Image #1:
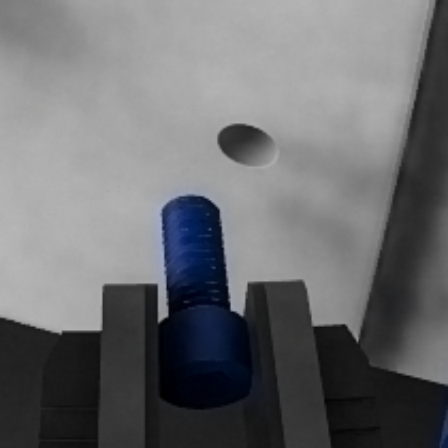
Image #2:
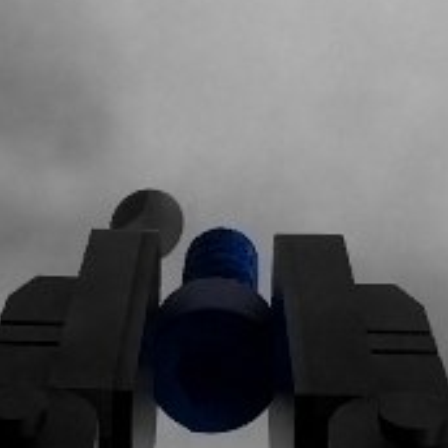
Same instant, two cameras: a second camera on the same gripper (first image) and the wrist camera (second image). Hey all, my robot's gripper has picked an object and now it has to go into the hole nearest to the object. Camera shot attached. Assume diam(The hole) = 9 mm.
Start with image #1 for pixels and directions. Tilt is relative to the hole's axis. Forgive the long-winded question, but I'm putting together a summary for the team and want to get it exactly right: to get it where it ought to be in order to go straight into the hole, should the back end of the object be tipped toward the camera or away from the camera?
Away
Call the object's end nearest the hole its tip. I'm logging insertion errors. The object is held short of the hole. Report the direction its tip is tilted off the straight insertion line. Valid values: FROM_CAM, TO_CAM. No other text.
FROM_CAM
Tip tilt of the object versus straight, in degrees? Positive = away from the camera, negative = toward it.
+7°
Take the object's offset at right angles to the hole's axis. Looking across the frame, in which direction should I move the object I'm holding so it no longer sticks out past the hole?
To the right.
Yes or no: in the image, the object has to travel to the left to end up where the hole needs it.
No
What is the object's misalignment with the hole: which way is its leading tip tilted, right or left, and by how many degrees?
Left, 21 degrees
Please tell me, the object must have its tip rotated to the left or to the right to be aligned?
To the right.
